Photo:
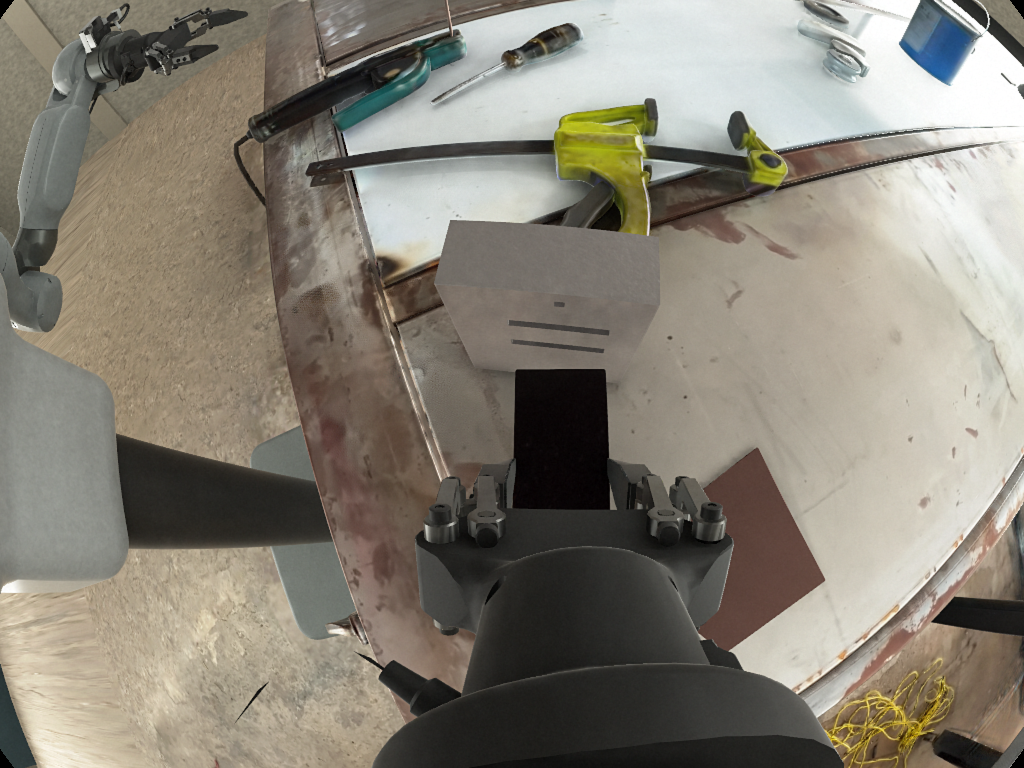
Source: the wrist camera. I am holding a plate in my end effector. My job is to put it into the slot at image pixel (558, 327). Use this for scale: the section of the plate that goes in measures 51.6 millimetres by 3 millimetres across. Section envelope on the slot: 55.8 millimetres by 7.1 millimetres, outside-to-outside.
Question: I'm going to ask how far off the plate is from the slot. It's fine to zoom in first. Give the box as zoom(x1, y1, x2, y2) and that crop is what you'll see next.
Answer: zoom(430, 260, 730, 560)
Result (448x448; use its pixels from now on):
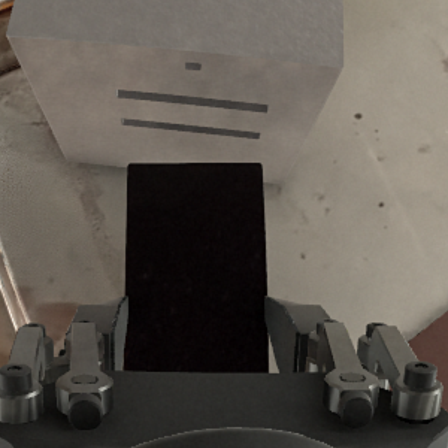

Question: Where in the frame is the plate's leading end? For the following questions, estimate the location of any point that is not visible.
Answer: [195, 163]

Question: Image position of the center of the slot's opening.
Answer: [191, 100]

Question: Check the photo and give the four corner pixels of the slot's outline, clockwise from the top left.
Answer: [114, 89], [269, 105], [267, 113], [115, 97]

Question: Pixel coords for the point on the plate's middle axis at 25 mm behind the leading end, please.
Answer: [195, 227]

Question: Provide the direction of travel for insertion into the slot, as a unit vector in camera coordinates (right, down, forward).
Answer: [0.14, -0.95, 0.28]

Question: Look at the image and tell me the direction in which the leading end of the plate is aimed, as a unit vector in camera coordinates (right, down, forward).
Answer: [0.02, -0.95, 0.31]

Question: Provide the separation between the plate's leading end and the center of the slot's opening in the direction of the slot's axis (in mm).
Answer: 16.4

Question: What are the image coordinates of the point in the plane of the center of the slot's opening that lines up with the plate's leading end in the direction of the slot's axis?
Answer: [199, 124]

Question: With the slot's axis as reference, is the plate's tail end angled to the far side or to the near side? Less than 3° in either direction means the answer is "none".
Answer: none

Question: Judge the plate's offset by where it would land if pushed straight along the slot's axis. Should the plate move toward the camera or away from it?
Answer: toward

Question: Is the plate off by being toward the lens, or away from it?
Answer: Away from the lens, 21.2 mm.

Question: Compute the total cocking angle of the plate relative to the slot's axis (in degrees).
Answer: 7
